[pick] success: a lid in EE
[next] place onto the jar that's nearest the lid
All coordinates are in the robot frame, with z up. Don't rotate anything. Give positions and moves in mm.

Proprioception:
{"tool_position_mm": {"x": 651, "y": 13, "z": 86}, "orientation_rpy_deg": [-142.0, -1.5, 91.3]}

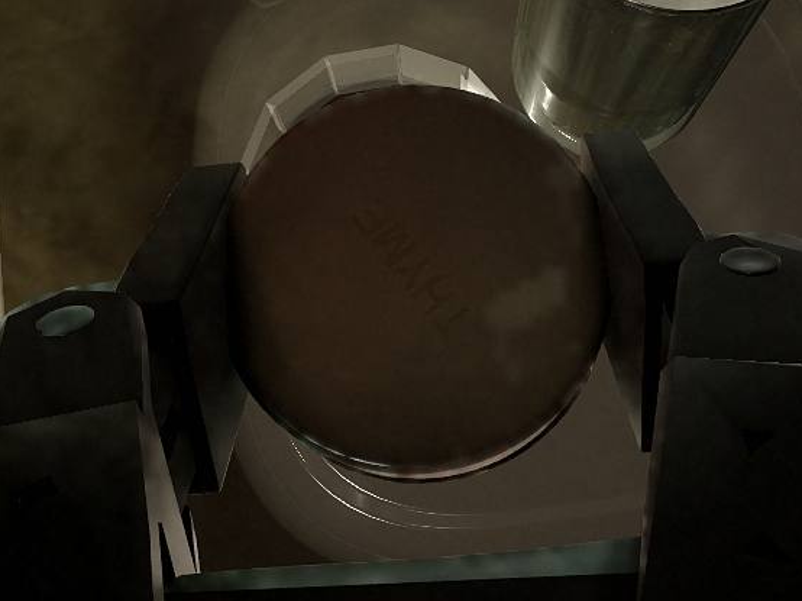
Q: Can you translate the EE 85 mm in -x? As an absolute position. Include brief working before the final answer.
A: Now at {"x": 651, "y": 13, "z": 86}
Move by {"x": -85, "y": 0, "z": 0}
x: 651 - 85 = 566
y: 13 + 0 = 13
z: 86 + 0 = 86
Answer: {"x": 566, "y": 13, "z": 86}
